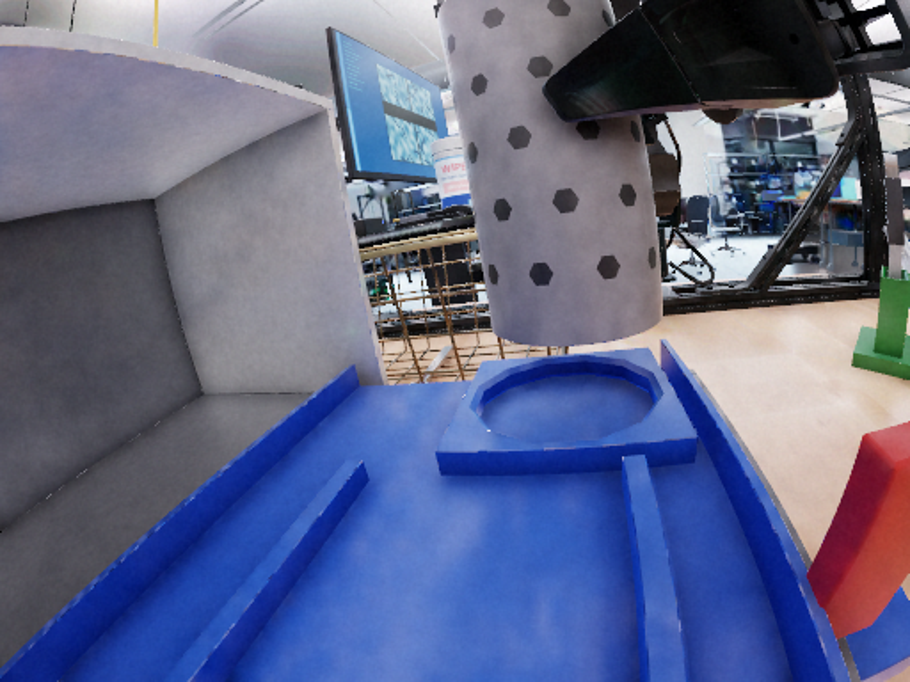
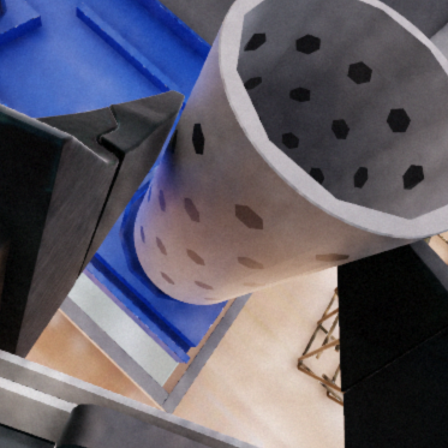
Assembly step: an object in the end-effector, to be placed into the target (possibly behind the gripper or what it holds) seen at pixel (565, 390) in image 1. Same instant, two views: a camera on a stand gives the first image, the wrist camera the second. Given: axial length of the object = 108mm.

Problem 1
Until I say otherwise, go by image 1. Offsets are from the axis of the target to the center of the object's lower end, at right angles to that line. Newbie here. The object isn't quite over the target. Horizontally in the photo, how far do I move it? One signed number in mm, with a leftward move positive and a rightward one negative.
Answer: +6 mm
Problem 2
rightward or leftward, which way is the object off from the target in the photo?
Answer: rightward
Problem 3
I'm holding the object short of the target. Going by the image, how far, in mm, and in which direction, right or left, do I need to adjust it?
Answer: 6 mm, left
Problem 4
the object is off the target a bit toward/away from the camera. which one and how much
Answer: away, 4 mm
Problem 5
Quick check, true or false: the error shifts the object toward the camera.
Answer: False
